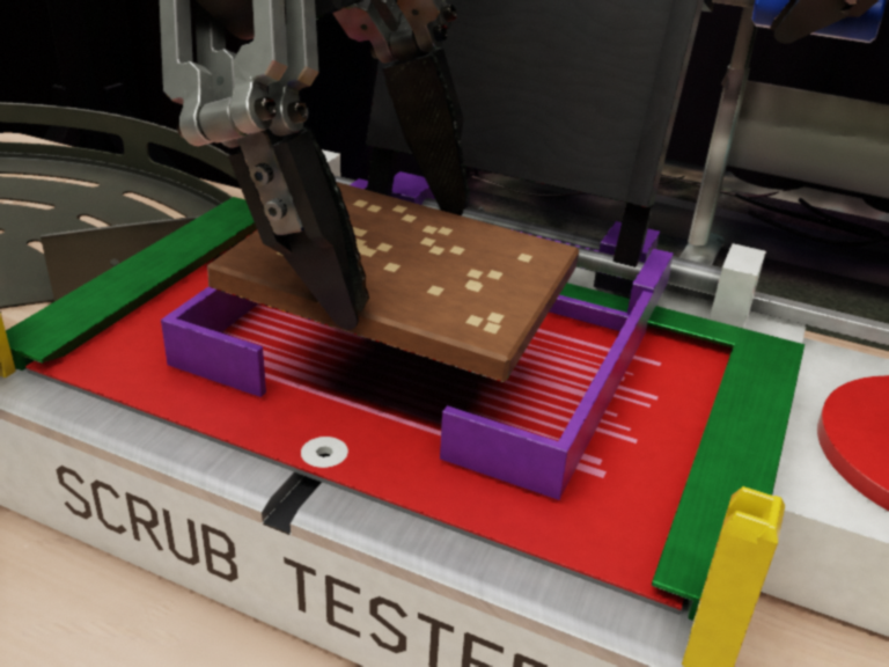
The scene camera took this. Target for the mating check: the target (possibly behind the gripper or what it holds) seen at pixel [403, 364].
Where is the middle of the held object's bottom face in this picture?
[402, 278]

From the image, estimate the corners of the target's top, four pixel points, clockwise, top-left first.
[42, 373], [260, 228], [731, 356], [649, 597]

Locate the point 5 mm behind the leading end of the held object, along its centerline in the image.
[403, 265]

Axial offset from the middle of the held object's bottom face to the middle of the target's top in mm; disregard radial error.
39.9 mm

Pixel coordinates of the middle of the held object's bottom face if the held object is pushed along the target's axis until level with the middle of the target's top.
[399, 373]

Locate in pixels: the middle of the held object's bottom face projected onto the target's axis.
[405, 270]

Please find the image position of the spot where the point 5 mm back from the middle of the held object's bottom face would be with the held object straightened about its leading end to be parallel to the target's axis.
[402, 265]

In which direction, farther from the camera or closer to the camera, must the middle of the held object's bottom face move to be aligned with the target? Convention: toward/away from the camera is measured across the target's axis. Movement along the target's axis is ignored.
Farther

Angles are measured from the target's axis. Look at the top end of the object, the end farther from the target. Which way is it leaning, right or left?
Right

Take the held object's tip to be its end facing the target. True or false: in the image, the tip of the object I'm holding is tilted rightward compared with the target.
False

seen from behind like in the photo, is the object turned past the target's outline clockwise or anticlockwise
anticlockwise

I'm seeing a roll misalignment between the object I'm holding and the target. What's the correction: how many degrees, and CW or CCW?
3° CW

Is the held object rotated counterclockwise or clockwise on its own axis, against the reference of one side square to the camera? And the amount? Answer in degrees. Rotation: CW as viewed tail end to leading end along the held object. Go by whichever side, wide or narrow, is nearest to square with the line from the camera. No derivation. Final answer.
22° clockwise
